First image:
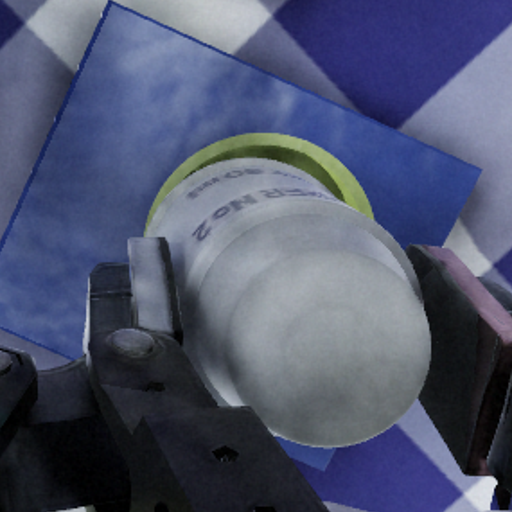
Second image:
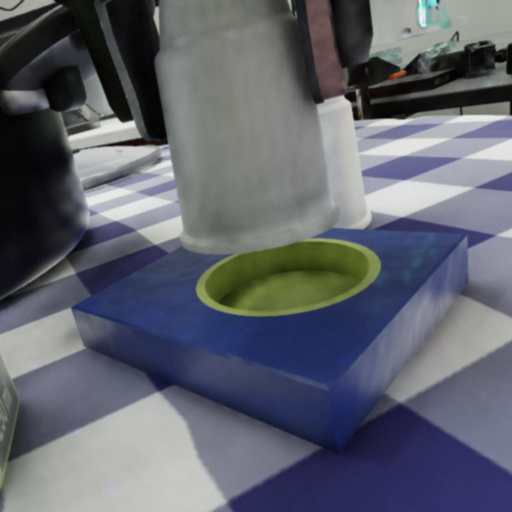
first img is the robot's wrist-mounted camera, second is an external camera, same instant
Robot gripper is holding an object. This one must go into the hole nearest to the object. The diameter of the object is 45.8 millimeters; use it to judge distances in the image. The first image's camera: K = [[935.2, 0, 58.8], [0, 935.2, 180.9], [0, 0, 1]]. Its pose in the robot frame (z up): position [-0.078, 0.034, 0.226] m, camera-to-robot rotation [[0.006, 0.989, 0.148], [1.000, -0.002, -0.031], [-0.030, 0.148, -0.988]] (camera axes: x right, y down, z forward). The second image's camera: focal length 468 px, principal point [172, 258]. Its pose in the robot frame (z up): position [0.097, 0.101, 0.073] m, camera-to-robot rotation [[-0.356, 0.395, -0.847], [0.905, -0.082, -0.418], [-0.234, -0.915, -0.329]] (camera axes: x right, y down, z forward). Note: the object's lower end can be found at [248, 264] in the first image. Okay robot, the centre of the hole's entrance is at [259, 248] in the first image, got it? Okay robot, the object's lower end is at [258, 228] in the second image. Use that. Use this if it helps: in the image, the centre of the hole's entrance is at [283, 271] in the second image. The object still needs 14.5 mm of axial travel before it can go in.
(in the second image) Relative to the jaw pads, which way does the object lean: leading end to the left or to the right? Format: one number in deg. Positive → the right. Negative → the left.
0

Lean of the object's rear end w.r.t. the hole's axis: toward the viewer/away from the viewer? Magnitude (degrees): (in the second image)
Away, 3°

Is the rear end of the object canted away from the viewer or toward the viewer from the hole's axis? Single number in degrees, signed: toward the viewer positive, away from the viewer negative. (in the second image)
-3

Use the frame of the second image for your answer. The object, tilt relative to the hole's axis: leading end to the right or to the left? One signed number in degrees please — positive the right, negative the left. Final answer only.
-1

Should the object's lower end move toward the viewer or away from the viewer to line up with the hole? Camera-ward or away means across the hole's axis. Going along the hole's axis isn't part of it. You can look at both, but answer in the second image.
Toward

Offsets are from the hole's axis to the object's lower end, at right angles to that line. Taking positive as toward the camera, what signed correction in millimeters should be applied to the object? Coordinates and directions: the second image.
+1 mm

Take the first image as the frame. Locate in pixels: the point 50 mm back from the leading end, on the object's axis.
[300, 319]

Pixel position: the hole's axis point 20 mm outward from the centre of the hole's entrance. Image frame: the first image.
[277, 269]

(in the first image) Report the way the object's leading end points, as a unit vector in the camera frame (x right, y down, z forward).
[0.03, -0.09, 1.00]

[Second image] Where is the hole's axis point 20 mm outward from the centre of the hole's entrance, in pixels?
[272, 207]

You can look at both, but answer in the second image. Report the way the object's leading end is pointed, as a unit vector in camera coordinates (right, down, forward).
[0.21, 0.94, 0.28]

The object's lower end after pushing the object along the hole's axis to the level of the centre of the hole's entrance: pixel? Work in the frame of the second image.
[266, 273]

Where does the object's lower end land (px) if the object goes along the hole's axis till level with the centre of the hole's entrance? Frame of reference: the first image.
[237, 249]
